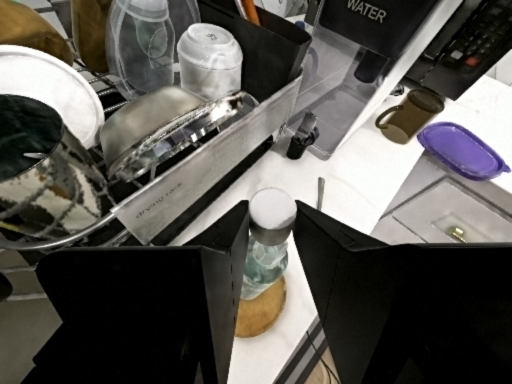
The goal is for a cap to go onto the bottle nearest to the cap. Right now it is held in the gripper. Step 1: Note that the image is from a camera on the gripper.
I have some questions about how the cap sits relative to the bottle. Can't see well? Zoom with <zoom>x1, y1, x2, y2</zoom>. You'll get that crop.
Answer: <zoom>220, 190, 320, 290</zoom>
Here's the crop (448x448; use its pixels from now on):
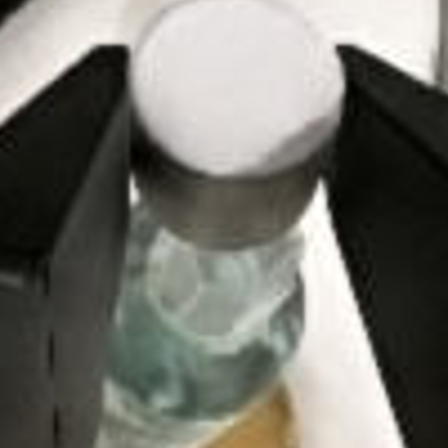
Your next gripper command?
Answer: Tilt the cap's rear end 9.4° to the right, pivoting on its leading end. Shift the cap 6 mm to the right and 4 mm toward the bottom of the picture. Then slide it straight on.
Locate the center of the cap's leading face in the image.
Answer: (224, 159)
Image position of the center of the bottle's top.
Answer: (242, 240)
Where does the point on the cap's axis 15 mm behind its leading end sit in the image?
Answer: (232, 102)
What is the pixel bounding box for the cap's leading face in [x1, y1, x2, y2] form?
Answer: [129, 76, 319, 252]
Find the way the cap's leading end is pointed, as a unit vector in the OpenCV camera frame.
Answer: [0.00, 0.54, 0.84]
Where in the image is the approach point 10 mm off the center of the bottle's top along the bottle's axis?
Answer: (261, 214)
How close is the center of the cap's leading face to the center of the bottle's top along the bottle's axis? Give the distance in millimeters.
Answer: 17 mm
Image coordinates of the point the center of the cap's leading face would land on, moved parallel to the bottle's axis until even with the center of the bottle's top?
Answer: (197, 208)
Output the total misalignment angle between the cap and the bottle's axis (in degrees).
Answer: 9.4°
